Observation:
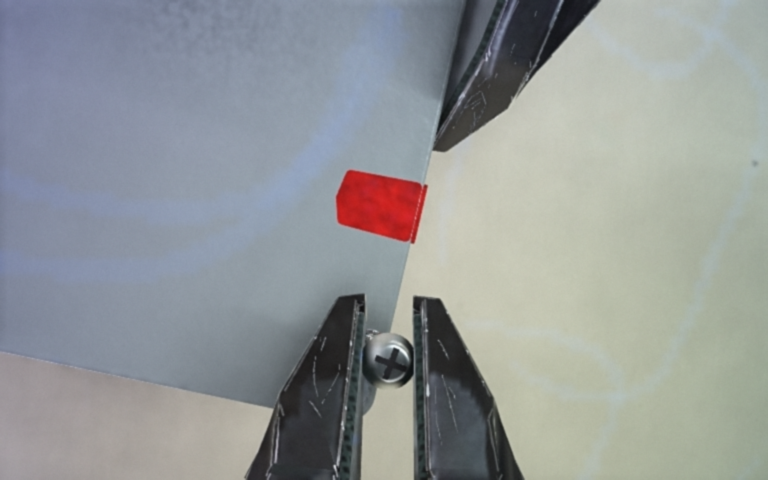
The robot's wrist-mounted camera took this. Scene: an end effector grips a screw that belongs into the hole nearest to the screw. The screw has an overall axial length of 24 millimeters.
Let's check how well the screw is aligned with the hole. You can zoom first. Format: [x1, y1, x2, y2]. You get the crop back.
[230, 220, 490, 480]
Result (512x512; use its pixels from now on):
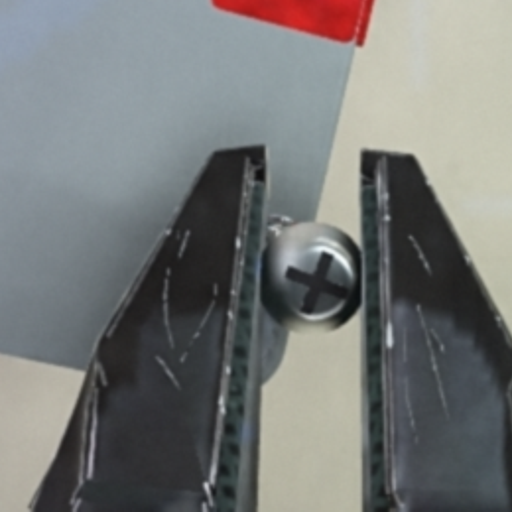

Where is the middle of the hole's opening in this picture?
(221, 333)

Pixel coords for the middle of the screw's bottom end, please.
(273, 240)

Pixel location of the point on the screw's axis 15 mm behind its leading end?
(298, 264)

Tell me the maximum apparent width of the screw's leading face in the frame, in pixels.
55

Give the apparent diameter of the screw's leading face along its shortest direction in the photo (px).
53

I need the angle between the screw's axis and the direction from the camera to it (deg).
9

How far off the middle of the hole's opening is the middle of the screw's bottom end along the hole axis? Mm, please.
Unclear when looking along the axis: about 0 to 13 mm. A side view would settle it.

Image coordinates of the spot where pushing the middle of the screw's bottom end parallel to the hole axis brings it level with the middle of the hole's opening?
(271, 238)

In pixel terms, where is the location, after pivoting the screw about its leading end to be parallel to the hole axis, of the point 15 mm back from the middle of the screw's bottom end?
(296, 266)

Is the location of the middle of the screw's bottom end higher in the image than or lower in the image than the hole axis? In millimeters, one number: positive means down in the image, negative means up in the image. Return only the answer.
-7

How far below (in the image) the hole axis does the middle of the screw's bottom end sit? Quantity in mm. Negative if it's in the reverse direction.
-7

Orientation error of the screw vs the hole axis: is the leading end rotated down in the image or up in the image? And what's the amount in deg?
0°

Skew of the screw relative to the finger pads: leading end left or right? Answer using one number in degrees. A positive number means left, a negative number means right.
9
